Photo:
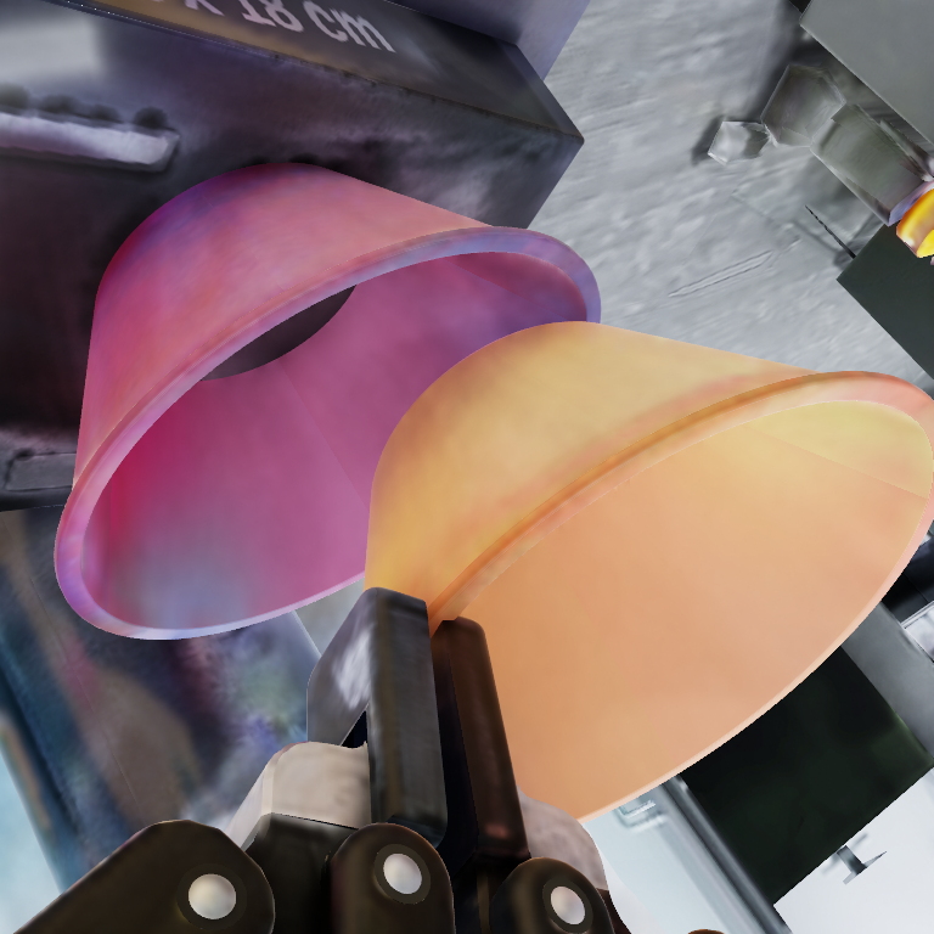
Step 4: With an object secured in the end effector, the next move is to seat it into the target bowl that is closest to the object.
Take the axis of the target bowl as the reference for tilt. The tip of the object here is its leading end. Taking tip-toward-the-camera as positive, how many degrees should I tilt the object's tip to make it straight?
15 degrees
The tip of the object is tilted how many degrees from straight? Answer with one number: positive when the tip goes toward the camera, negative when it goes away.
-15°
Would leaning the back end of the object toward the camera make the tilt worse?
Yes
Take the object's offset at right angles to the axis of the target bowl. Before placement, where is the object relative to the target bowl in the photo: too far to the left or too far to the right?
It's too far to the right.
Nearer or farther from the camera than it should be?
farther
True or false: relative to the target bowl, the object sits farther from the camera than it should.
True
